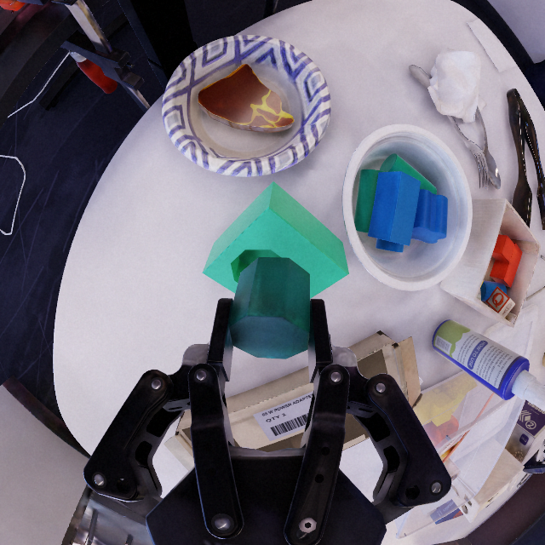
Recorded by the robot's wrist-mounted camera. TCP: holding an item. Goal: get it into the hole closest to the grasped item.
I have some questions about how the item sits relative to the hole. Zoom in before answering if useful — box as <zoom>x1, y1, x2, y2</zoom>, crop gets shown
<zoom>170, 190, 380, 400</zoom>
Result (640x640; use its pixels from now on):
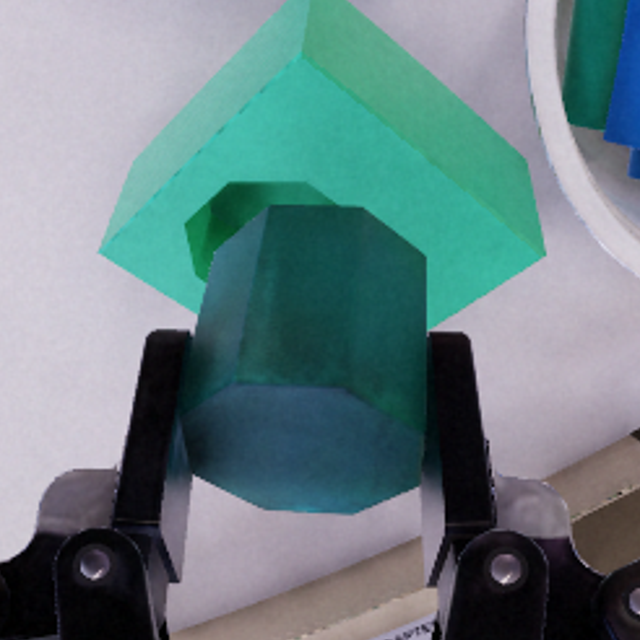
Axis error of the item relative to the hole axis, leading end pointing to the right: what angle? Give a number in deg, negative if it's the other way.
1
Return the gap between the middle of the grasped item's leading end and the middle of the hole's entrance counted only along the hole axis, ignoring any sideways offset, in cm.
2.74
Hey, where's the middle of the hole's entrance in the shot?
(275, 251)
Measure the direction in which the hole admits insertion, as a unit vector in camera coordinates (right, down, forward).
[0.07, -0.68, 0.73]
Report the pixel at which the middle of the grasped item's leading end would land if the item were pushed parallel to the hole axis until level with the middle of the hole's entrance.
(329, 191)
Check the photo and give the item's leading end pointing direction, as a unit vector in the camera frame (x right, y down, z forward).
[0.10, -0.69, 0.72]
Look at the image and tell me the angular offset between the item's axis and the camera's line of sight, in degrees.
46
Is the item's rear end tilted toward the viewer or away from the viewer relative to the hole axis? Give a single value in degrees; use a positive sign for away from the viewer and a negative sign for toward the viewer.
1
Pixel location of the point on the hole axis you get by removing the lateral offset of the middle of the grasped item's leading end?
(261, 341)
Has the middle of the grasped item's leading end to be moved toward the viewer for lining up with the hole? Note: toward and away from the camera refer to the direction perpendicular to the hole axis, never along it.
No
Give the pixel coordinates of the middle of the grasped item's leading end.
(321, 282)
